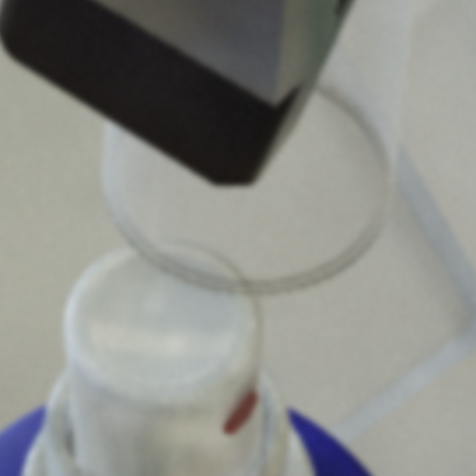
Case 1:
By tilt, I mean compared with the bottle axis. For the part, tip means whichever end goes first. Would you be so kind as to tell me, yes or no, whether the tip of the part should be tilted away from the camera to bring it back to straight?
Yes
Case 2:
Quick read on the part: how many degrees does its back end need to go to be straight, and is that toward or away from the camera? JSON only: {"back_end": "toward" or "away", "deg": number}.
{"back_end": "toward", "deg": 3}
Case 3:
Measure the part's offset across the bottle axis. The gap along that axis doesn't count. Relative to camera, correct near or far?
Near
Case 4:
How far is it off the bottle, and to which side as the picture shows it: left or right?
6.3 mm to the right
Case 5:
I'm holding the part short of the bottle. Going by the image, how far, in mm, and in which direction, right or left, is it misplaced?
6.3 mm, right
